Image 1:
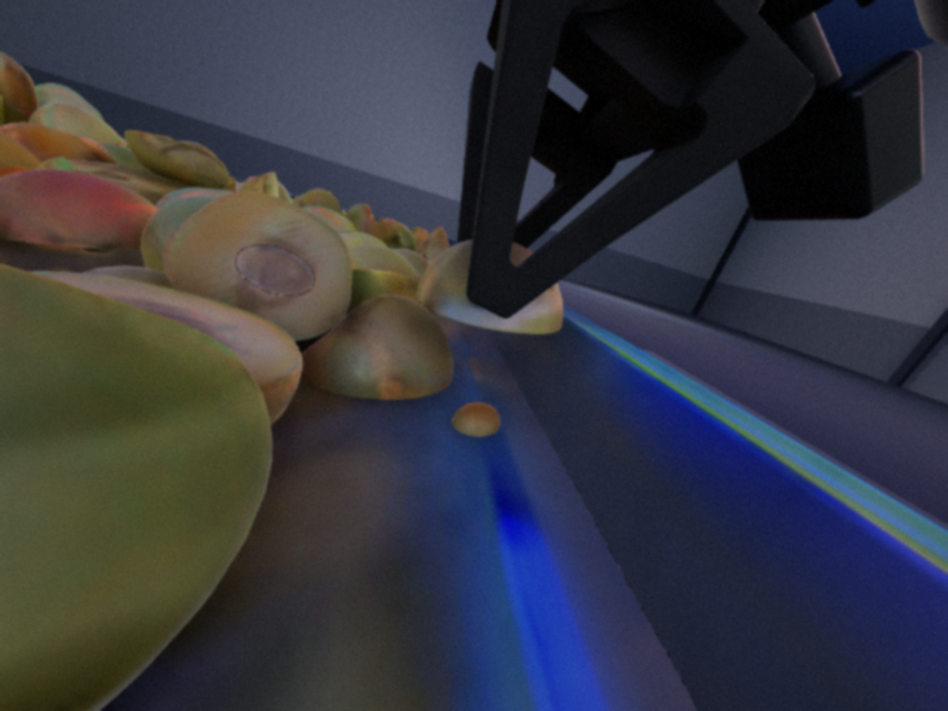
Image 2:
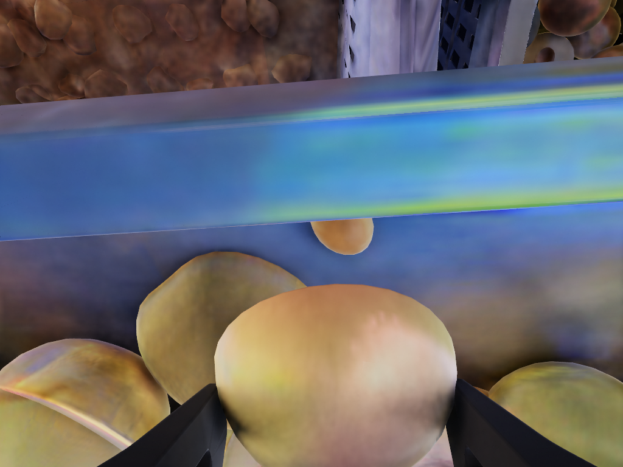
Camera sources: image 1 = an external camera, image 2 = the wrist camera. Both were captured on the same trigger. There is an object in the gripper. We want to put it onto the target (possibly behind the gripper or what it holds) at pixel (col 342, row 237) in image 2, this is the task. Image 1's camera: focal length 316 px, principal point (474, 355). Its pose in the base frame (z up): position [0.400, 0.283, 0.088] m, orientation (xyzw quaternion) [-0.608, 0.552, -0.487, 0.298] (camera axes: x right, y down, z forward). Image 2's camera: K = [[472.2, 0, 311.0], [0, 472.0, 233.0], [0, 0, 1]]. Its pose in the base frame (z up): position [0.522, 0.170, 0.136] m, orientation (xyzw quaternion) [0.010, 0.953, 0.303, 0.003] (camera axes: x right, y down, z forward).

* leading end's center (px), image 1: (488, 309)
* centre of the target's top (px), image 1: (481, 406)
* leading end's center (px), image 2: (335, 366)
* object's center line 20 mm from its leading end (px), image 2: (339, 450)
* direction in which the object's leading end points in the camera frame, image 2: [0.00, -0.63, 0.77]
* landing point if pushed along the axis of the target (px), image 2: (329, 260)
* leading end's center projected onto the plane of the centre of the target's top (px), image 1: (462, 398)
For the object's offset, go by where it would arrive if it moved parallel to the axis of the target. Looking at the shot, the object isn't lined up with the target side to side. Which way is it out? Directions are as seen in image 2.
Left
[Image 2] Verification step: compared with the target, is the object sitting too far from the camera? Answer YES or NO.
YES
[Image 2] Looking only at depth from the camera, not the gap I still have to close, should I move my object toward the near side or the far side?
Toward the near side.
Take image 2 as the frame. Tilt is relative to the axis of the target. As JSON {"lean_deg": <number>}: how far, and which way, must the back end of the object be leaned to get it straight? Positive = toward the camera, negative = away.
{"lean_deg": 4.0}
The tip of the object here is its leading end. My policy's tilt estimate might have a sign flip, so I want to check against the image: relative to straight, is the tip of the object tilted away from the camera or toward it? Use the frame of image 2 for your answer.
The tip is tilted toward the camera.
